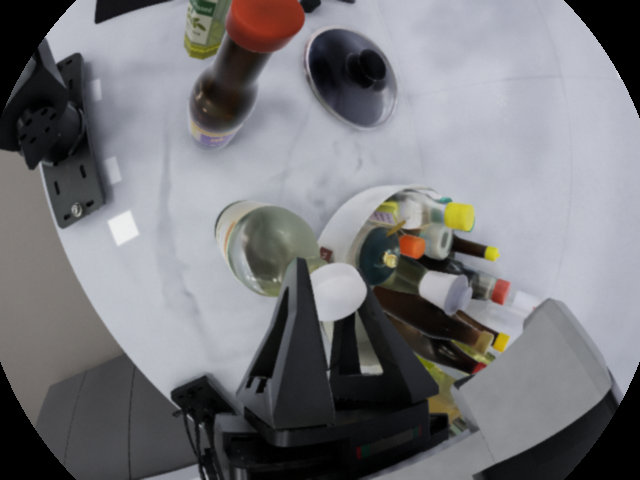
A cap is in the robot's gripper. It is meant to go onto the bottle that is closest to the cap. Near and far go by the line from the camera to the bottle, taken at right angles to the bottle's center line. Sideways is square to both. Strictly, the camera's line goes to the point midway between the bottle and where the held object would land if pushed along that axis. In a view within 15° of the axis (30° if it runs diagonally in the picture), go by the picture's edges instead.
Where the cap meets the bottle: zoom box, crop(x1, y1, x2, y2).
crop(280, 240, 390, 350)
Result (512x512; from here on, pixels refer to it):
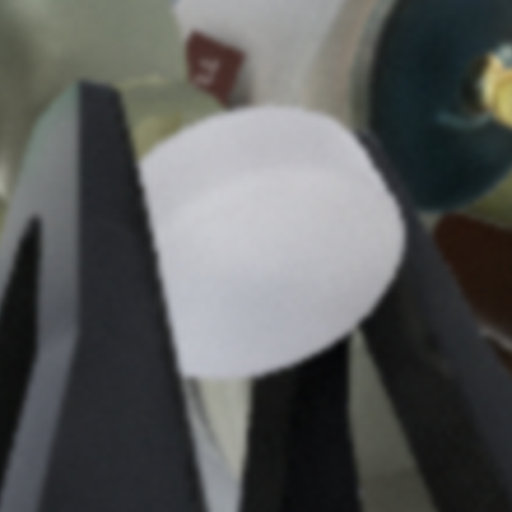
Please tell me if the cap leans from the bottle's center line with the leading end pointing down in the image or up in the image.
Up
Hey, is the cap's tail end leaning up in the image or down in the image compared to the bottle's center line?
Down
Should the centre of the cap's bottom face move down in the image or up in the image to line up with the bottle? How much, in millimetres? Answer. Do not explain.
Down, 2.4 mm
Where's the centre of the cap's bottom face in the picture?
[236, 213]
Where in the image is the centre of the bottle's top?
[173, 197]
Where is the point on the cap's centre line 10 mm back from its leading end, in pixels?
[264, 277]
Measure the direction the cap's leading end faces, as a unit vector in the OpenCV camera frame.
[-0.26, -0.52, 0.81]
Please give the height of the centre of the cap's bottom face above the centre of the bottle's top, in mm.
12.4 mm
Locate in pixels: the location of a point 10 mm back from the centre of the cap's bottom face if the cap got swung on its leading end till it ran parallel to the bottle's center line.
[289, 247]
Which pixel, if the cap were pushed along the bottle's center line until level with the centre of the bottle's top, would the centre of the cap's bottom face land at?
[178, 177]
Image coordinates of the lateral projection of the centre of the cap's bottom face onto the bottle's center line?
[230, 235]
